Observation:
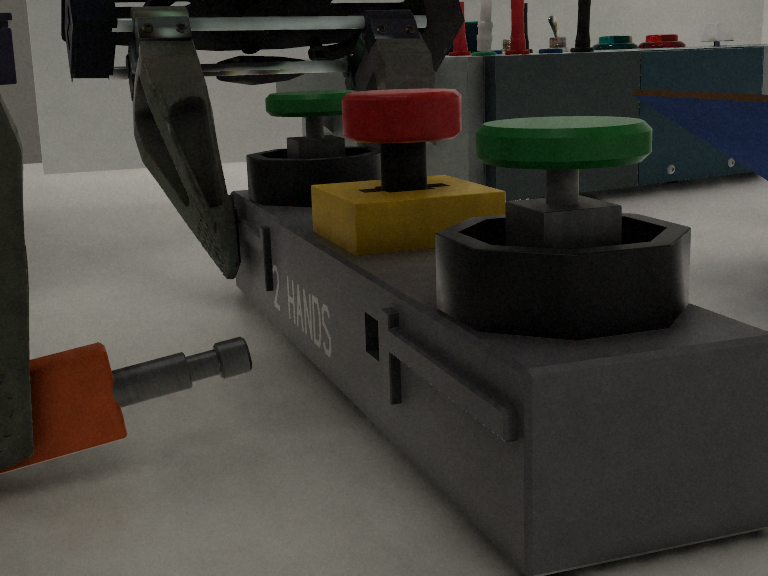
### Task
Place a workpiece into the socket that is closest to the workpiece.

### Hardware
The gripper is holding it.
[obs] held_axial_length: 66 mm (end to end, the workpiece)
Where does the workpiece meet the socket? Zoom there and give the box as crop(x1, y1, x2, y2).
crop(100, 186, 490, 576)
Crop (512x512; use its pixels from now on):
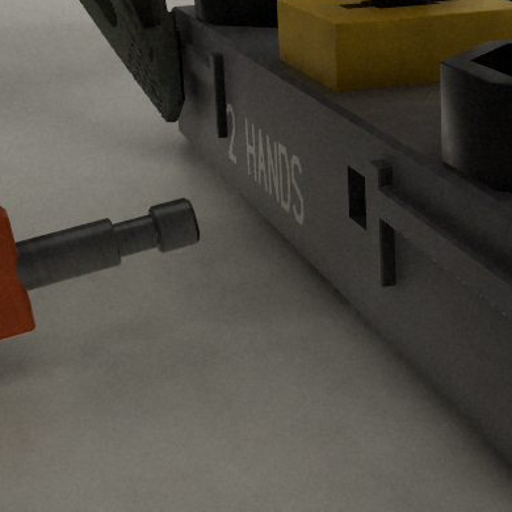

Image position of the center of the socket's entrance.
(357,197)

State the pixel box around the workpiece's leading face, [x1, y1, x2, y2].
[186, 196, 200, 243]

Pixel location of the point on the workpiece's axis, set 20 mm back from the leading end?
(73,252)

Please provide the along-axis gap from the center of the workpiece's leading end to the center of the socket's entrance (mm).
29 mm

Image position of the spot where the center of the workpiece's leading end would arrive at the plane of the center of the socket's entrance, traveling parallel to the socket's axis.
(357,198)

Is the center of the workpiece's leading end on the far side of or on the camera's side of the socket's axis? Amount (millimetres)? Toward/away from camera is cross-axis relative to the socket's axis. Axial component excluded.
0 mm

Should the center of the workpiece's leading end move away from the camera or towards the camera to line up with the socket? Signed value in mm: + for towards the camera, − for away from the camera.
0

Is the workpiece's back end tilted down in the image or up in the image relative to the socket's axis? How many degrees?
Down, 8°

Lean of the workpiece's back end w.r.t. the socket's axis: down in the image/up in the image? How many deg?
Down, 8°

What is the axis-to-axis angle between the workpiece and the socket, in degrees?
8°
